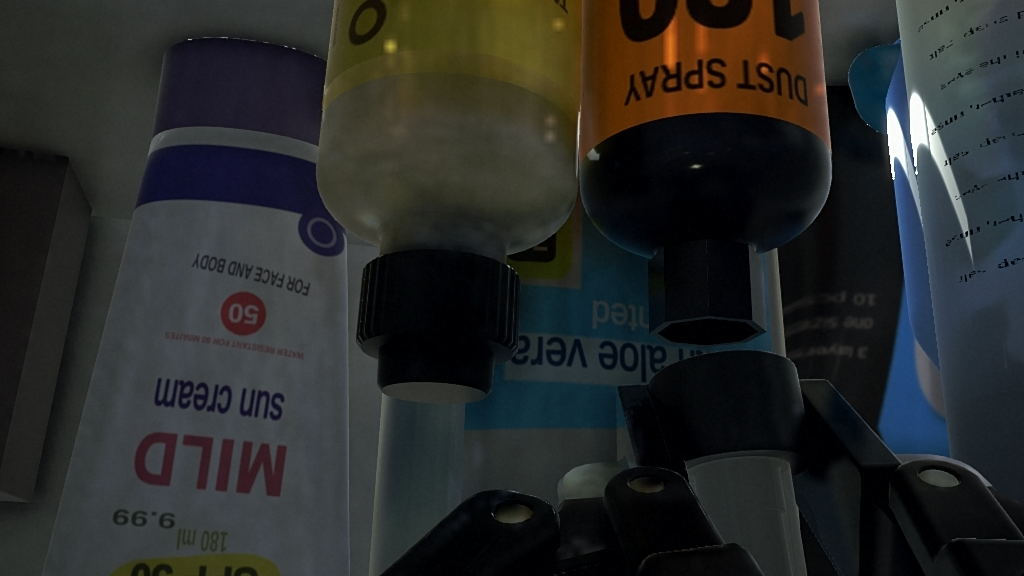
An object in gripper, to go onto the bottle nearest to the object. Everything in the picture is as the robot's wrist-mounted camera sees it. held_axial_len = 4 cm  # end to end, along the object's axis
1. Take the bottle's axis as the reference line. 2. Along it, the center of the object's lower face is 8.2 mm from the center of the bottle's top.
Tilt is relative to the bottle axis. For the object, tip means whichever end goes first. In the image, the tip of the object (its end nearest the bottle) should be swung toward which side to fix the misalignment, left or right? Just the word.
right
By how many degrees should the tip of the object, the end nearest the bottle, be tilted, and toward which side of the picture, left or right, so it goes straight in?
6° to the right
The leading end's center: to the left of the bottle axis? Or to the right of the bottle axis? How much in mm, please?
right, 2.0 mm
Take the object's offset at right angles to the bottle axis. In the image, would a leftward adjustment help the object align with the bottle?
Yes
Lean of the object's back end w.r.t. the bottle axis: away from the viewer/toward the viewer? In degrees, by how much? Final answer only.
toward, 8°
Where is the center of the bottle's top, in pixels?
[707, 332]
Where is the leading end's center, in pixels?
[720, 376]
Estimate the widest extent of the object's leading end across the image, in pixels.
149 px
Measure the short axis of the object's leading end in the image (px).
50 px
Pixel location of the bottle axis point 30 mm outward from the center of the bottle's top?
[713, 501]
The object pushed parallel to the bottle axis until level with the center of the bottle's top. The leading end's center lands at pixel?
[718, 332]
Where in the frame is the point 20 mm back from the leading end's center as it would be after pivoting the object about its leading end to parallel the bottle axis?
[725, 491]
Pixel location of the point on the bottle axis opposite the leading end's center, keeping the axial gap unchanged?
[709, 376]
